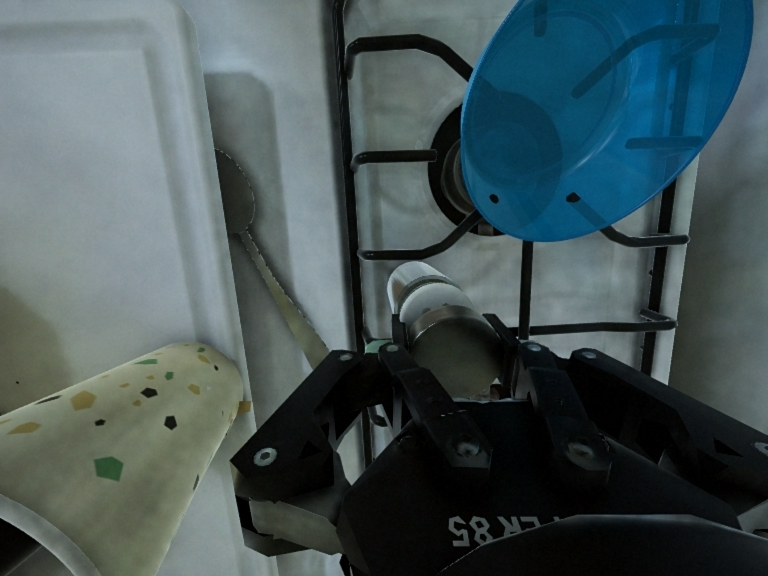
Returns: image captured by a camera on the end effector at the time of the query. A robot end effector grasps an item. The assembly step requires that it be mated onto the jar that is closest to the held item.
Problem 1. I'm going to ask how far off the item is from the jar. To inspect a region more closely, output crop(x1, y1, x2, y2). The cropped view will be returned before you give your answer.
crop(350, 240, 540, 430)
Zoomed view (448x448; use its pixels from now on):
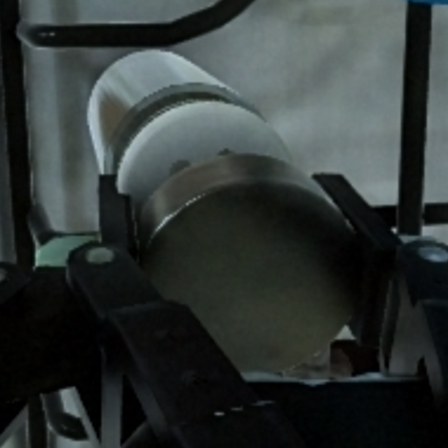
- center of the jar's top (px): (210,196)
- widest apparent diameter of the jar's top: 184 px
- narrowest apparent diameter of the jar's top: 171 px
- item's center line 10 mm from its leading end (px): (245,274)
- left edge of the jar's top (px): (118,197)
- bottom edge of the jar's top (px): (206,281)
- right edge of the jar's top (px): (300,195)
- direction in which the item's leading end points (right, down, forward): [-0.01, -0.32, 0.95]
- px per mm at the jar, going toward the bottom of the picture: 4.5
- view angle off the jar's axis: 22 degrees
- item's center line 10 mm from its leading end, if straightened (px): (246,269)
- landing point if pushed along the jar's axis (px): (226,238)

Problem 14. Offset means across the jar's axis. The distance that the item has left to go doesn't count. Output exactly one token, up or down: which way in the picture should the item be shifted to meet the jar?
up

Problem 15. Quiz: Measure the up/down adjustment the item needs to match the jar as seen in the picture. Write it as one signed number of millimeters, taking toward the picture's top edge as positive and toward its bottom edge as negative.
+9.5 mm

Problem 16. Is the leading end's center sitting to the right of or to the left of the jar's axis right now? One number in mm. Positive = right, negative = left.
4.0

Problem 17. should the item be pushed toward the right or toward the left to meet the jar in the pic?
toward the left

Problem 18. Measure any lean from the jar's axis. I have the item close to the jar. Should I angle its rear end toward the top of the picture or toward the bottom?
Top
